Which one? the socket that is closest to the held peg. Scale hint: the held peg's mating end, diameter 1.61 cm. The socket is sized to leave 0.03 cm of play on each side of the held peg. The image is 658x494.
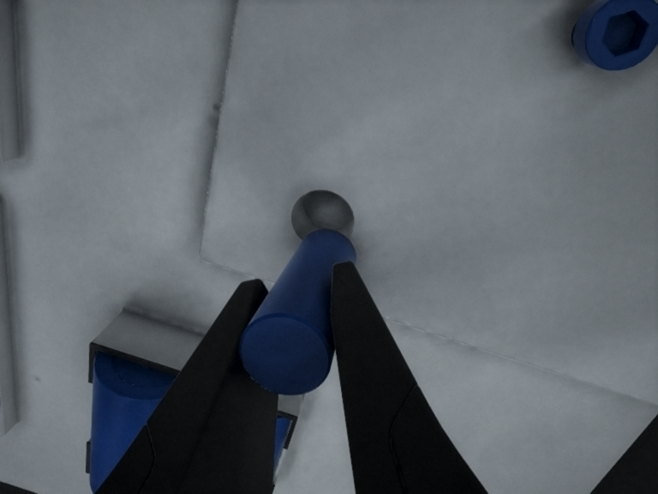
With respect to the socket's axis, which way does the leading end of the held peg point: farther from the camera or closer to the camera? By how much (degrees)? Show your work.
If it were straight, the held peg would be seen about 29° from end-on
It's seen about 22° from end-on
Its rear end leans 29 - 22 = 7° closer to the camera, so its leading end points farther from the camera
Answer: Farther, 7°
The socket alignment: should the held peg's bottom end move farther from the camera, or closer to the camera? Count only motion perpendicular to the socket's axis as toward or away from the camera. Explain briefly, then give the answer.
Leading end at (327, 257), socket at (322, 220)
Gap along the axis ≈ 2.8 mm
Pushed straight in, it lands at (328, 252)
Its miss has a component of 27.5 px farther from the camera
Scale that way ≈ 3.32 px/mm
Offset = 27.5 / 3.32 = 8.3 mm
Answer: Closer
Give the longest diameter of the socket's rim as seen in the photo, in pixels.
63 px
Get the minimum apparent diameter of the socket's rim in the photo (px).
57 px
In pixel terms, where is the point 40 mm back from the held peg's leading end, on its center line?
(297, 329)
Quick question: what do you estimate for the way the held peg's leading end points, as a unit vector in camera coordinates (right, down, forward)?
[0.14, -0.32, 0.94]
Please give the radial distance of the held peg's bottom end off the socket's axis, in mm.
9.5 mm
